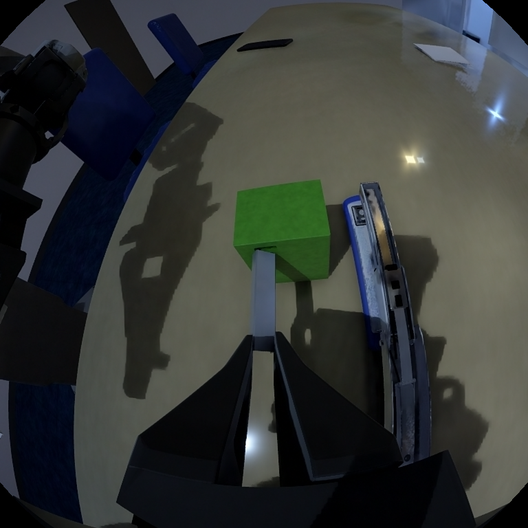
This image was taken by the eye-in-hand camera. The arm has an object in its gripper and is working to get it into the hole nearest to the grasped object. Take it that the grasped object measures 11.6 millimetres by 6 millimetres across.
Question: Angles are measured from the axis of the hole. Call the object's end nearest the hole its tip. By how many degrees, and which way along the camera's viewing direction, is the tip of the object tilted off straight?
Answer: 3.4° away from the camera

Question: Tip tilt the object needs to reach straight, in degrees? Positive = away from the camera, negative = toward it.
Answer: -3.4°

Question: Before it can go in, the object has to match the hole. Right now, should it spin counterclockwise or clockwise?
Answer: counterclockwise

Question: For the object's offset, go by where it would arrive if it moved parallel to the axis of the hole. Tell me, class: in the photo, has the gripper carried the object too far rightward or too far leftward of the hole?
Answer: It has carried it too far leftward.

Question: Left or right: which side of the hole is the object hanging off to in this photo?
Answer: left

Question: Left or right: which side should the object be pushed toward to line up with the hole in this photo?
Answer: right

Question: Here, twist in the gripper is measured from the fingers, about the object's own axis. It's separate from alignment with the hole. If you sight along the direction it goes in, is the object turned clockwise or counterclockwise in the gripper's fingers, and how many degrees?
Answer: Clockwise, 22.1 degrees

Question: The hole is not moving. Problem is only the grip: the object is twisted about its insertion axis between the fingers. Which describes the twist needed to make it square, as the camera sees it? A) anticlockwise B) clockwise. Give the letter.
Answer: A

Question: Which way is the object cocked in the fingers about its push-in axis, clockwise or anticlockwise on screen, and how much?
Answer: clockwise, 22.1°

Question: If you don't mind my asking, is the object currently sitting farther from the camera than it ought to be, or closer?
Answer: farther
